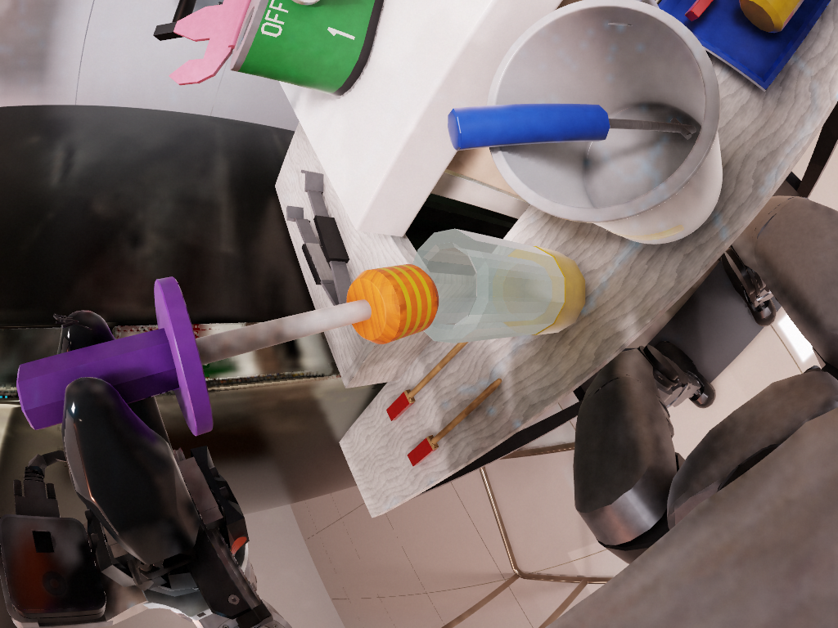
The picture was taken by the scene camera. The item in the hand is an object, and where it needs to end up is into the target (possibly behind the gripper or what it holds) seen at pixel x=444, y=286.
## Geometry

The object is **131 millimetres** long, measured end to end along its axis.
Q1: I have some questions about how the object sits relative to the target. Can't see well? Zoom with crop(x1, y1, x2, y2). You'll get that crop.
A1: crop(240, 80, 600, 440)
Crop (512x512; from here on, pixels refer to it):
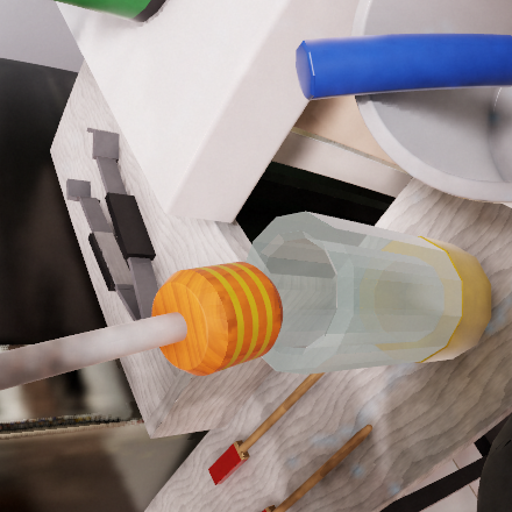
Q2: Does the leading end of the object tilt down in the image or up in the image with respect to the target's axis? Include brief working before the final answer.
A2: Leading end at [253, 308]
50 mm back along its center line: [88, 348]
If it were straight, that would be at [75, 306]
The difference has a component of 41.1 px down in the image
At about 4.74 px/mm, that's 41.1 / 4.74 = 8.7 mm
Its tail end leans asin(8.7 / 50) = 10° that way, so its leading end points up in the image
=> up
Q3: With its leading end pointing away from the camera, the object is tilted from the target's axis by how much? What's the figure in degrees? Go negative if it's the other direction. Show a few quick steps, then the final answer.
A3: If it were straight, the object would be seen about 50° from end-on
It's seen about 45° from end-on
Its tail end leans 50 - 45 = 5° toward the camera, so its leading end points away from the camera
=> 5
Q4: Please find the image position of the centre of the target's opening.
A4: [290, 293]
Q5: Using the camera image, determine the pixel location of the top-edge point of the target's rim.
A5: [292, 232]
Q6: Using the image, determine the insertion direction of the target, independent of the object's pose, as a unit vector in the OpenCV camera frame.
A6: [0.76, -0.02, 0.65]
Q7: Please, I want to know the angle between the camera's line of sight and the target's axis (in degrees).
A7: 45
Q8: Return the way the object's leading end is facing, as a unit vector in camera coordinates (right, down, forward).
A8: [0.68, -0.20, 0.71]
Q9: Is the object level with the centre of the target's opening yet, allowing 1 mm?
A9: no
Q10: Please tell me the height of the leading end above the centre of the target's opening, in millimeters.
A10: 13.5
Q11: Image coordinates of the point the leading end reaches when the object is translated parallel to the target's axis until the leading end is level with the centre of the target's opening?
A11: [289, 308]
